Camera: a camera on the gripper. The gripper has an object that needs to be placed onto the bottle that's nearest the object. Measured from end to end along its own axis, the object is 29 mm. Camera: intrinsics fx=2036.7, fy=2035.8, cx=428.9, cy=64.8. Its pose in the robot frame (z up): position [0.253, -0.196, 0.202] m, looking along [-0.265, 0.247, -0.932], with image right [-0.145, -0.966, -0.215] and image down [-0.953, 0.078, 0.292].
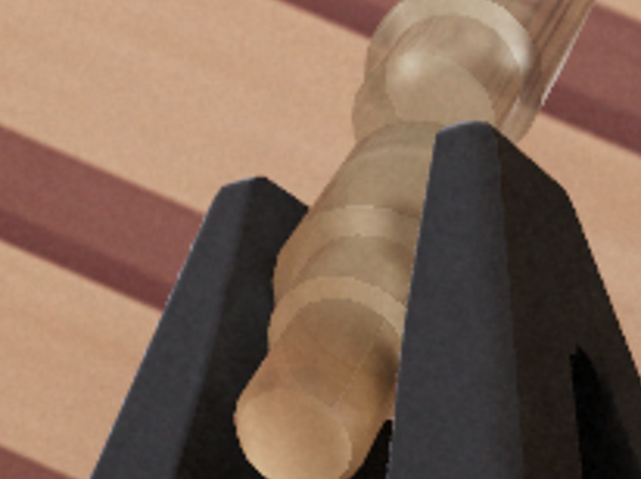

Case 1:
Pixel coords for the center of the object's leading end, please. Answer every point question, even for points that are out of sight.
(429, 211)
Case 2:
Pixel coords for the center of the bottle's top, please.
(423, 123)
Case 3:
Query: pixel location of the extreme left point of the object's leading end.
(333, 201)
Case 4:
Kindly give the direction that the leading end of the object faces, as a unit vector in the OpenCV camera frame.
[0.27, -0.39, 0.88]
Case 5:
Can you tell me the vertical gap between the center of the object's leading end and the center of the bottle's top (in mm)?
4
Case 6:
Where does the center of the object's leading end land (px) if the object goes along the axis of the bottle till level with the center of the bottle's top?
(441, 191)
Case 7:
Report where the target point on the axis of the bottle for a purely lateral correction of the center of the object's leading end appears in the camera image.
(410, 142)
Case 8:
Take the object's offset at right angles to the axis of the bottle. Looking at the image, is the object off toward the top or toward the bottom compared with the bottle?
It's off toward the bottom of the image.
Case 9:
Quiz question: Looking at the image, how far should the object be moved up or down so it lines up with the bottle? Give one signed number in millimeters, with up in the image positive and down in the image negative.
+5 mm
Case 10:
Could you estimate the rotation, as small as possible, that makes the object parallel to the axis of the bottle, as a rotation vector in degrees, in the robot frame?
[4, 6, 0]
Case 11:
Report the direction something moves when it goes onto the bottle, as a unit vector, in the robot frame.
[0.00, 0.00, -1.00]
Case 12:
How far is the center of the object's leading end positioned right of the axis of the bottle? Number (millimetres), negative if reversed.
1
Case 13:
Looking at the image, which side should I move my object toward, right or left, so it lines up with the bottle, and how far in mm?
Left, 1 mm
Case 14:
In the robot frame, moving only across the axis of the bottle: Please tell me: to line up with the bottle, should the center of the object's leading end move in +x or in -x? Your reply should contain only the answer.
+x
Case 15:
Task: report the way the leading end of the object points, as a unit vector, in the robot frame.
[0.10, -0.07, -0.99]
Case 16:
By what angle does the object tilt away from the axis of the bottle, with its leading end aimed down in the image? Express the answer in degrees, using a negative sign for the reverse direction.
-6.0
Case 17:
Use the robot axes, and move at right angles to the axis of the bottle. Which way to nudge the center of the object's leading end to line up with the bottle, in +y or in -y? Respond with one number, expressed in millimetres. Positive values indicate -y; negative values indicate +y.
-1
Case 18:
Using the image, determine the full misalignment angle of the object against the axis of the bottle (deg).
6.8
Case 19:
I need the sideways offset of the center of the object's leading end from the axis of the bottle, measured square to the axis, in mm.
5
